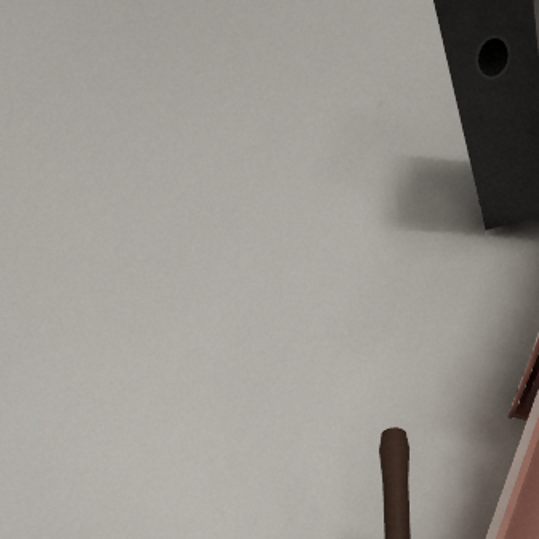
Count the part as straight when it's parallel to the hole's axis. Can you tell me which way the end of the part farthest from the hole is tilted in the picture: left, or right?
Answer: Right
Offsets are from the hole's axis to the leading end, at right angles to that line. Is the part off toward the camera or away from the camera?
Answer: toward the camera
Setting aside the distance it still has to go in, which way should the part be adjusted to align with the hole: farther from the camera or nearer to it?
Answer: Farther
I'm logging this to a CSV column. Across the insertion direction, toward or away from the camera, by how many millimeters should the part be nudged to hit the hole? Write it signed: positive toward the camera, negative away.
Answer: -2
